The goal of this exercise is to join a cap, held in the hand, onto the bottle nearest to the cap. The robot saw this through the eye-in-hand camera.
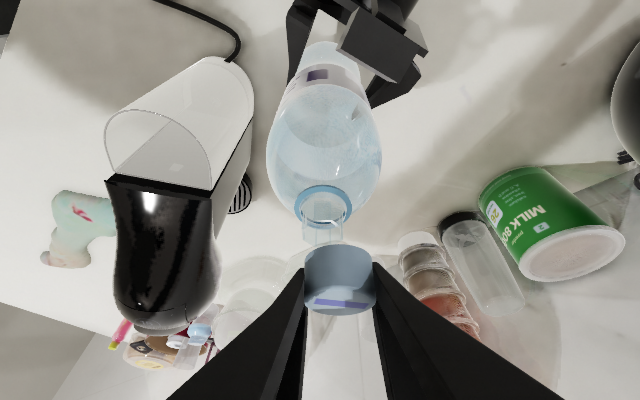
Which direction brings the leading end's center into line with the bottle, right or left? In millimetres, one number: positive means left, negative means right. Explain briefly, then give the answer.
Leading end at (338, 262), bottle at (322, 234)
Gap along the axis ≈ 23.0 mm
Pushed straight on, it lands at (336, 223)
Its miss has a component of 14.0 px right
Scale that way ≈ 1.99 px/mm
Offset = 14.0 / 1.99 = 7.0 mm
So: 7.0

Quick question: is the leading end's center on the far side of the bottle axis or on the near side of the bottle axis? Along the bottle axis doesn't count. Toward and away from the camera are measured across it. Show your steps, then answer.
Leading end at (338, 262), bottle at (322, 234)
Gap along the axis ≈ 23.0 mm
Pushed straight on, it lands at (336, 223)
Its miss has a component of 10.4 px to the near side
Scale that way ≈ 1.37 px/mm
Offset = 10.4 / 1.37 = 7.6 mm
So: Near side

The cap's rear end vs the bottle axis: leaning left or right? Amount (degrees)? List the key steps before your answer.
Leading end at (338, 262)
10 mm back along its center line: (339, 285)
If it were straight, that would be at (338, 284)
The difference has a component of 0.2 px right
At about 2.53 px/mm, that's 0.2 / 2.53 = 0.1 mm
Its rear end leans asin(0.1 / 10) = 1° that way, so its leading end points left
So: Right, 1°

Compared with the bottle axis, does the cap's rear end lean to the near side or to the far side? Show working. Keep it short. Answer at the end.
If it were straight, the cap would be seen about 54° from end-on
It's seen about 61° from end-on
Its rear end leans 61 - 54 = 7° to the far side, so its leading end points to the near side
So: Far side

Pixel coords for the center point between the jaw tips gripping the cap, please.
(338, 276)

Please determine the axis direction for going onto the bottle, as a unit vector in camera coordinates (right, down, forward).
[0.02, -0.65, 0.76]

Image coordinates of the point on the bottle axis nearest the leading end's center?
(321, 273)
